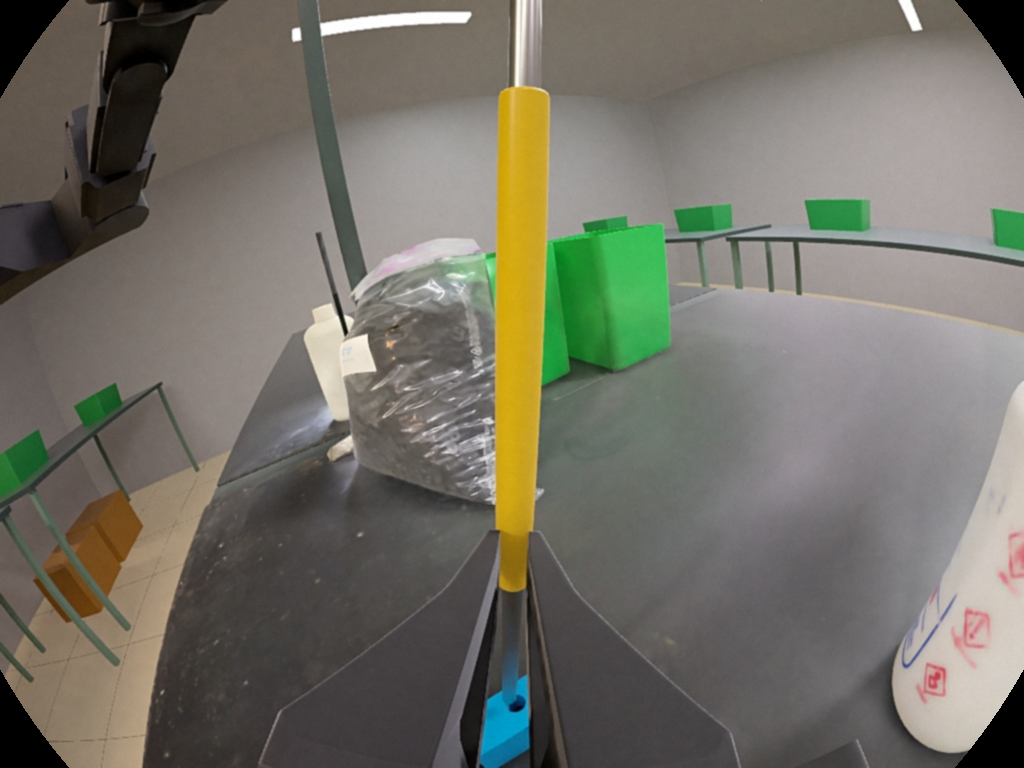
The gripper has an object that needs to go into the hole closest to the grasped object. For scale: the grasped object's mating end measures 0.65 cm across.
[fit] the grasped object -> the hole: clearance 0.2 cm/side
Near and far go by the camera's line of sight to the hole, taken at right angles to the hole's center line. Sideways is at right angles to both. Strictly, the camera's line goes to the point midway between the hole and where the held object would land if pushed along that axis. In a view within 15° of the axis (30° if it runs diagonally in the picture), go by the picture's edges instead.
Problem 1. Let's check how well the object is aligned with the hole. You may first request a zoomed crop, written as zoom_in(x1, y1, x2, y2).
zoom_in(470, 650, 570, 750)
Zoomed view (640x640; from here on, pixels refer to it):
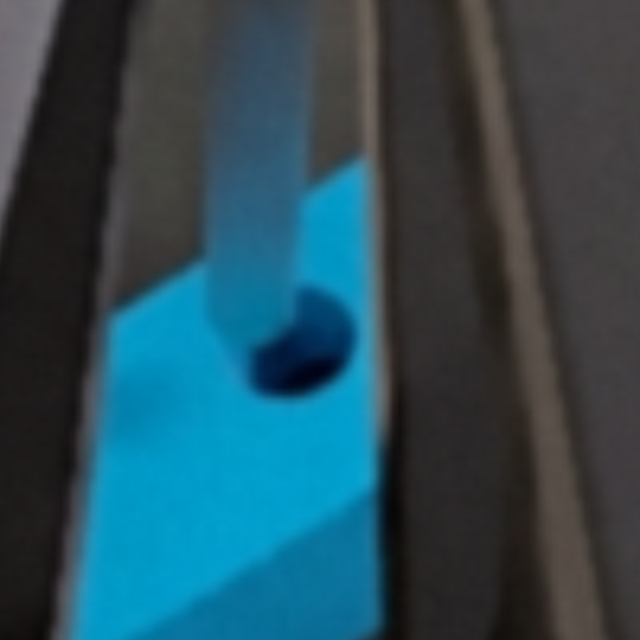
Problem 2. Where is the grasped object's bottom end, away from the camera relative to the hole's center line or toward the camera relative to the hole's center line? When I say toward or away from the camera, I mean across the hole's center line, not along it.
Toward
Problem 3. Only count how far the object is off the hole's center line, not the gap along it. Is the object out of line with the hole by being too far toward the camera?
Yes
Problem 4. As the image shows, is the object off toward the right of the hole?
No
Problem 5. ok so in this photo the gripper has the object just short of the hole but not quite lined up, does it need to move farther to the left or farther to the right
farther to the right
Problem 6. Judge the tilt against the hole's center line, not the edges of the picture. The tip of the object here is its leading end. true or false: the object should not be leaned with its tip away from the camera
true
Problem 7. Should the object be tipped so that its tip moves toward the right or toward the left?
Its tip should move toward the right.
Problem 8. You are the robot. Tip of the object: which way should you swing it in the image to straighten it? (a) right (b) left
a
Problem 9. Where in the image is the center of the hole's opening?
[289, 341]
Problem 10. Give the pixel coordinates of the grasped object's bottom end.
[250, 311]
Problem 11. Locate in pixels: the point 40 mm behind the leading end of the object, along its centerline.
[258, 74]
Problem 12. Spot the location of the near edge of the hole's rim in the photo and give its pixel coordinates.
[321, 390]
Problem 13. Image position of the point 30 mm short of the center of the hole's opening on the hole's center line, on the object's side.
[193, 183]
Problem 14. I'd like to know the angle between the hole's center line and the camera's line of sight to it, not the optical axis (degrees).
27°
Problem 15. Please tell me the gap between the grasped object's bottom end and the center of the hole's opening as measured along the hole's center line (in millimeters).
11.7 mm
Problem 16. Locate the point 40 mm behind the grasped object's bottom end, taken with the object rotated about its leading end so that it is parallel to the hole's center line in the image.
[102, 70]
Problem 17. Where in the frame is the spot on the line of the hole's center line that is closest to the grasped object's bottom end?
[254, 284]
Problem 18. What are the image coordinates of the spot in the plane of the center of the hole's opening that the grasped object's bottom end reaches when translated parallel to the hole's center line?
[285, 367]
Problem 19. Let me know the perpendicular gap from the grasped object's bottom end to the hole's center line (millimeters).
2.4 mm
